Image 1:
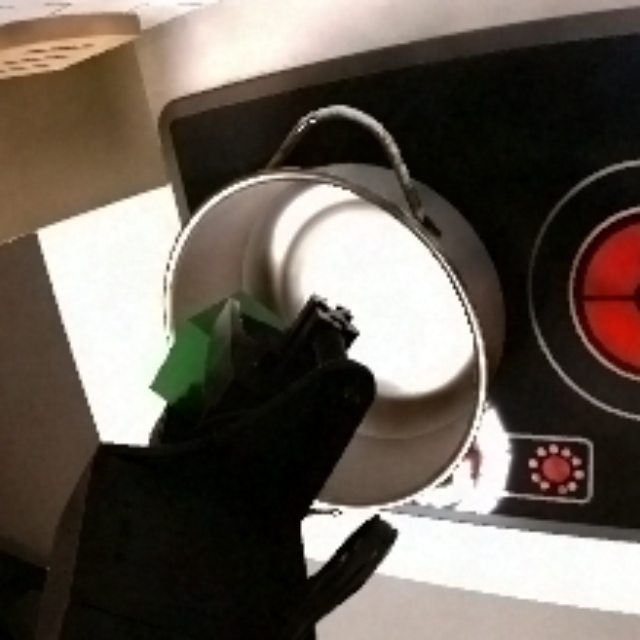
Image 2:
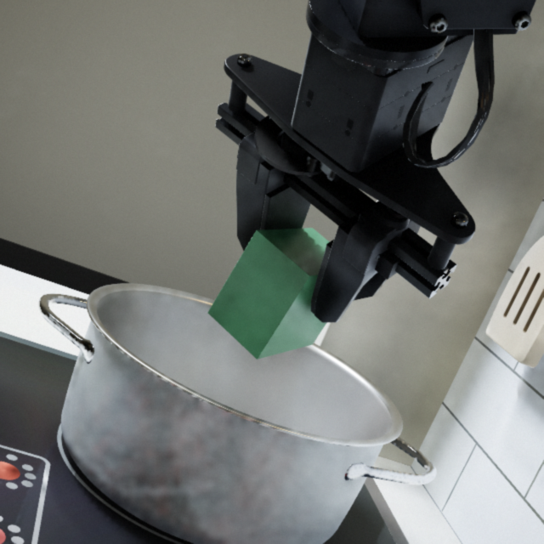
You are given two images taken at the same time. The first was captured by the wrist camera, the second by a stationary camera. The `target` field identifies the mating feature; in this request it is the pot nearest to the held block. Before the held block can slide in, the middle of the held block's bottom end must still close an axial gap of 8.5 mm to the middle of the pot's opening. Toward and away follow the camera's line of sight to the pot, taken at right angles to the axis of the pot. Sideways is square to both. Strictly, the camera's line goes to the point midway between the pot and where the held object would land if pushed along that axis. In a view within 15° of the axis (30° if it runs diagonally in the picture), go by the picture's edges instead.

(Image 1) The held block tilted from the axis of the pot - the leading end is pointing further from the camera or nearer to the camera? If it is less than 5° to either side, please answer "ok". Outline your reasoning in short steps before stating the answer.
Leading end at [269, 356]
10 mm back along its center line: [257, 366]
If it were straight, that would be at [252, 368]
The difference has a component of 5.5 px nearer to the camera
At about 2.37 px/mm, that's 5.5 / 2.37 = 2.3 mm
Its rear end leans asin(2.3 / 10) = 13° that way, so its leading end points further from the camera
Answer: further
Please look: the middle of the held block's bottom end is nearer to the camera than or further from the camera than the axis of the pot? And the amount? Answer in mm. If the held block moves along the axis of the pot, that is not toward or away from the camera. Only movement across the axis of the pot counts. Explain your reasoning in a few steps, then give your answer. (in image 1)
Image 1: leading end at [269, 356], pot at [305, 354]
Image 2: leading end at [261, 329], pot at [248, 354]
Let g be the gap along the axis, d the offset away from image 1's camera, and s the offset downward in image 1
s ≈ -6.7 mm
In image 1 it looks 9.2 mm out along the axis: 0.63 g + 0.77 d + 0.02 s = 9.2
In image 2 it looks 10.5 mm out along the axis: 0.96 g + 0.19 d - 0.21 s = 10.5
Solving: g = 8.4 mm, d = 5.2 mm
Answer: further, 5.2 mm
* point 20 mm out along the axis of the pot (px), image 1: [272, 381]
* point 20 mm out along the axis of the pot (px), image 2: [269, 305]
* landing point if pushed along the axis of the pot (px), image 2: [253, 349]
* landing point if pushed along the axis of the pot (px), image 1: [283, 345]
